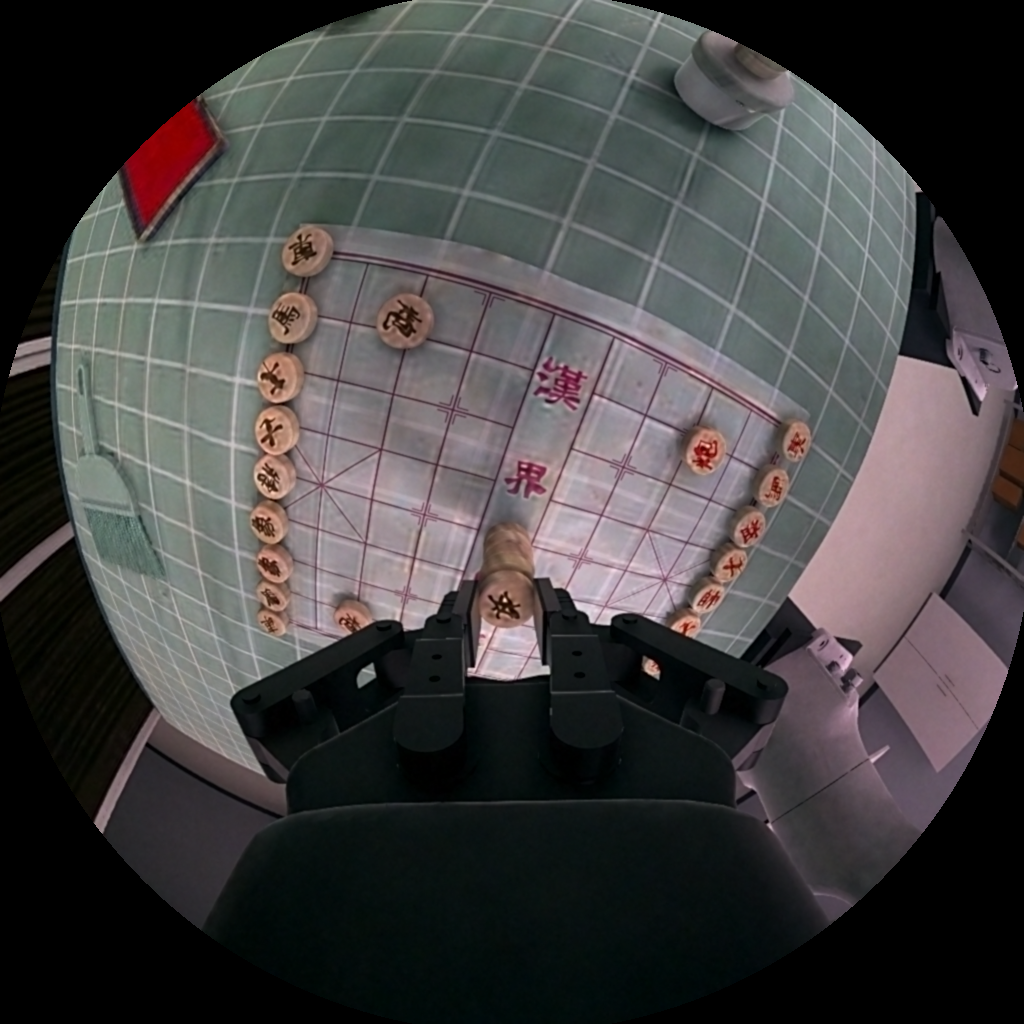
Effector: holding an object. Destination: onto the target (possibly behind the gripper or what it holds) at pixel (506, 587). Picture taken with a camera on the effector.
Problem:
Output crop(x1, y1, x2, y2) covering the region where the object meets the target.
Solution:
crop(450, 520, 570, 640)
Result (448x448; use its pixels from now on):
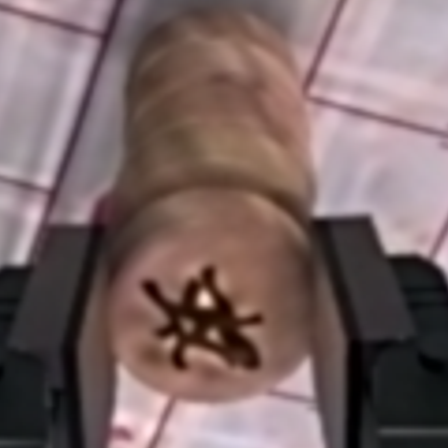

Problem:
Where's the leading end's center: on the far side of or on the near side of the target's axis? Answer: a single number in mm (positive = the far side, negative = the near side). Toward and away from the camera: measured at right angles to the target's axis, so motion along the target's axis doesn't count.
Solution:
+2.2

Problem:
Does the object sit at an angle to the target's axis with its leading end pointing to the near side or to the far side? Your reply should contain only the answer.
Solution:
Far side
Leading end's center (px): (211, 276)
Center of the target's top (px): (210, 250)
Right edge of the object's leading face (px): (316, 273)
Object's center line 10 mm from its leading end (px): (212, 322)
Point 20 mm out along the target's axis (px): (213, 363)
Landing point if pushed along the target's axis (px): (211, 264)
